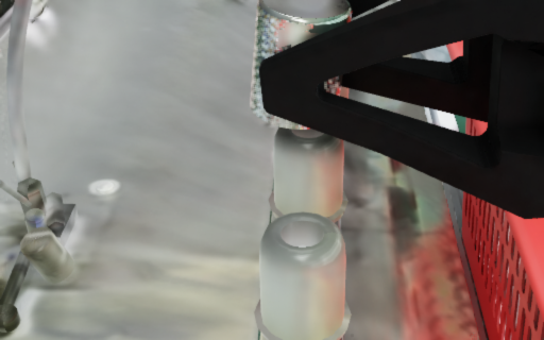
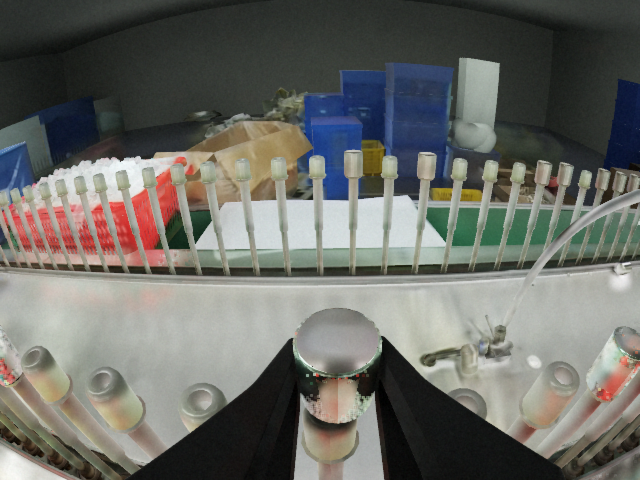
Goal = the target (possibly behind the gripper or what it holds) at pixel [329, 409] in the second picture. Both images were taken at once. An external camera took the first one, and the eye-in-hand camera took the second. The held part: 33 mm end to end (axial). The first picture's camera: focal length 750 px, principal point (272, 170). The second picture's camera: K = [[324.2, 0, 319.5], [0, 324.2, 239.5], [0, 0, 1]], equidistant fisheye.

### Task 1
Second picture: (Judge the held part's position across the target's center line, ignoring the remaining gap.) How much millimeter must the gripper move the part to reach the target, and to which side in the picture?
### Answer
3 mm to the left

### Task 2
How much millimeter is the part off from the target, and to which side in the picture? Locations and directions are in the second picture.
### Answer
3 mm to the right

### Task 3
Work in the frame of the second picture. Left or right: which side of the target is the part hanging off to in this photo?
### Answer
right

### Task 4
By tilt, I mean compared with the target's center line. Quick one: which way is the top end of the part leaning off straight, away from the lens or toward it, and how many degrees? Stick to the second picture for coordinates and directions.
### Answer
Toward the lens, 5°

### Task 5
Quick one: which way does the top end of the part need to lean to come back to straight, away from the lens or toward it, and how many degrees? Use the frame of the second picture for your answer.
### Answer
Away from the lens, 5°

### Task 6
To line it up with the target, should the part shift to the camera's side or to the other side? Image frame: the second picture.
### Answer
the camera's side

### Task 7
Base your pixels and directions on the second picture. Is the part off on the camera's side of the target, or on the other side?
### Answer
the other side
